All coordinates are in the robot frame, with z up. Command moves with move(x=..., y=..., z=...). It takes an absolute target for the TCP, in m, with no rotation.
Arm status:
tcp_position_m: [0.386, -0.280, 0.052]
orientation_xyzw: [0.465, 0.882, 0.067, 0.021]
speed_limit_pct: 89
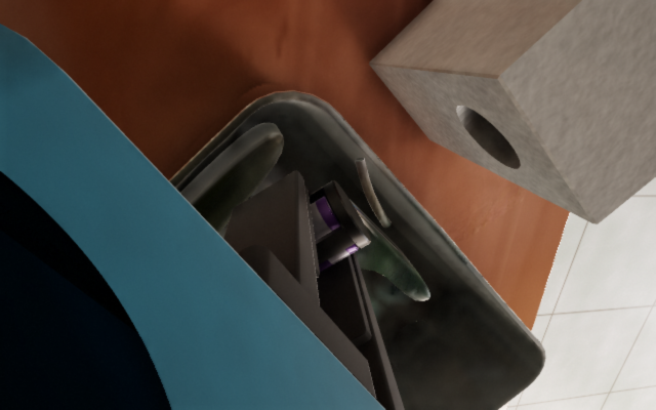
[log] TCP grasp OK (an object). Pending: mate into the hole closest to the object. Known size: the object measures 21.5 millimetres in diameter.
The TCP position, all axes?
[0.386, -0.280, 0.052]

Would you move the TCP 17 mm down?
move(x=0.386, y=-0.280, z=0.035)
